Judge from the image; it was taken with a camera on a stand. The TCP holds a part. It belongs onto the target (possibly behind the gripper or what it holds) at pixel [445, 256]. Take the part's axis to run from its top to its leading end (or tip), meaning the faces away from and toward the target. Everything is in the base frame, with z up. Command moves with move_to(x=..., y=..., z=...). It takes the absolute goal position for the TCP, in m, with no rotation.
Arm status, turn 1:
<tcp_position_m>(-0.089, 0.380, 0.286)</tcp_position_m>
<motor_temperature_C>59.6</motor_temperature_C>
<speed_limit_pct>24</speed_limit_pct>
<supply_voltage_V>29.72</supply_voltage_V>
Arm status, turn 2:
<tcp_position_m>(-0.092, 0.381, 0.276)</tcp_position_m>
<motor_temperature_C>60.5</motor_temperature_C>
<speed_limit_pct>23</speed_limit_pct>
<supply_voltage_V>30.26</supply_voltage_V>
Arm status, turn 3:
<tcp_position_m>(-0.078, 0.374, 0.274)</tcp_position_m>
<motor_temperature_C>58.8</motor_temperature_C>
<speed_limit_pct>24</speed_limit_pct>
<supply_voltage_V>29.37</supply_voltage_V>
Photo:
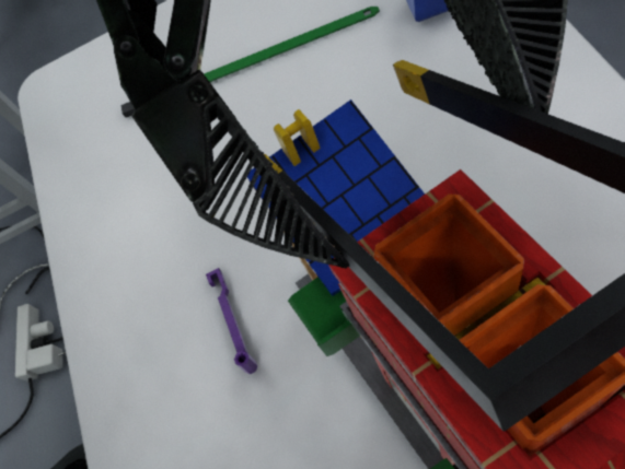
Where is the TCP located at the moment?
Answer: (-0.078, 0.374, 0.274)

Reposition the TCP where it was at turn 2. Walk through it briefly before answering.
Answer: Now at (-0.078, 0.374, 0.274)
Move by (-0.014, 0.007, 0.002)
x: -0.078 - 0.014 = -0.092
y: 0.374 + 0.007 = 0.381
z: 0.274 + 0.002 = 0.276
Final answer: move_to(x=-0.092, y=0.381, z=0.276)

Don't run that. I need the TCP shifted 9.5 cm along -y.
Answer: move_to(x=-0.078, y=0.279, z=0.274)
